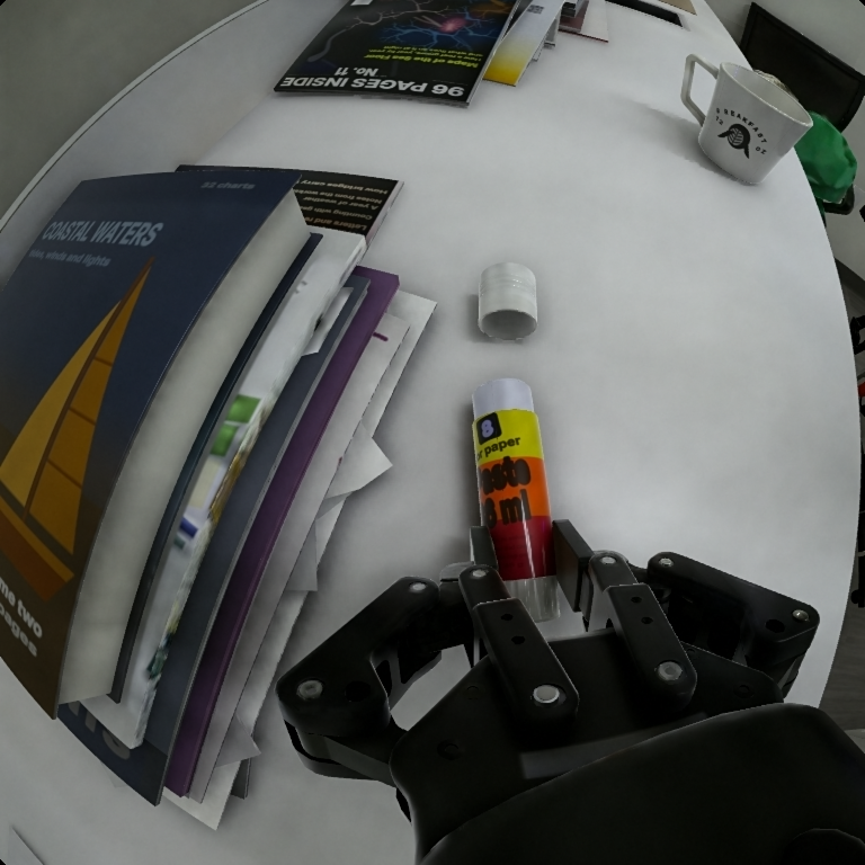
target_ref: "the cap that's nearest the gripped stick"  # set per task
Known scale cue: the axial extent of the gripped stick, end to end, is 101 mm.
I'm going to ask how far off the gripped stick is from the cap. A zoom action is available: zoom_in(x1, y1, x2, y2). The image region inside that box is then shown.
zoom_in(290, 250, 710, 670)
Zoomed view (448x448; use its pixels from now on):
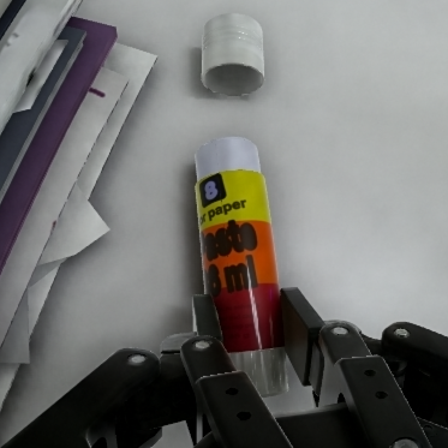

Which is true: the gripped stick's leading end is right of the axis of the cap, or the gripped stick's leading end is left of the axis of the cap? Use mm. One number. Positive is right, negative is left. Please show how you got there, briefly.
Leading end at x=225, y=148, cap at x=232, y=80
Gap along the axis ≈ 34.0 mm
Pushed straight in, it lands at x=226, y=80
Its miss has a component of 6.8 px left
Scale that way ≈ 2.18 px/mm
Offset = 6.8 / 2.18 = 3.1 mm
Final answer: -3.1

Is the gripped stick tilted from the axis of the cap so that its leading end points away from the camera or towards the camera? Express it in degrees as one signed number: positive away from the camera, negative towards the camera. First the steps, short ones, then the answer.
If it were straight, the gripped stick would be seen about 67° from end-on
It's seen about 65° from end-on
Its rear end leans 67 - 65 = 2° towards the camera, so its leading end points away from the camera
Final answer: 2

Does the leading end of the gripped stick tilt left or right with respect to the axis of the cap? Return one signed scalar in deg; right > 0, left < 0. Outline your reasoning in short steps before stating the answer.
Leading end at x=225, y=148
50 mm back along its center line: x=239, y=264
If it were straight, that would be at x=221, y=265
The difference has a component of 17.8 px right
At about 2.52 px/mm, that's 17.8 / 2.52 = 7.1 mm
Its rear end leans asin(7.1 / 50) = 8° that way, so its leading end points left
Final answer: -8

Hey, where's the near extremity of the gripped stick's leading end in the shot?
x=225, y=135

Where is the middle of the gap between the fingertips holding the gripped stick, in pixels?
x=244, y=314

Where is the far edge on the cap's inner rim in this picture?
x=232, y=95

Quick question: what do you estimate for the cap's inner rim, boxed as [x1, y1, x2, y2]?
[203, 64, 262, 95]

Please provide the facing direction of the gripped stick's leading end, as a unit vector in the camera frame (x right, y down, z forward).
[-0.06, -0.94, 0.33]
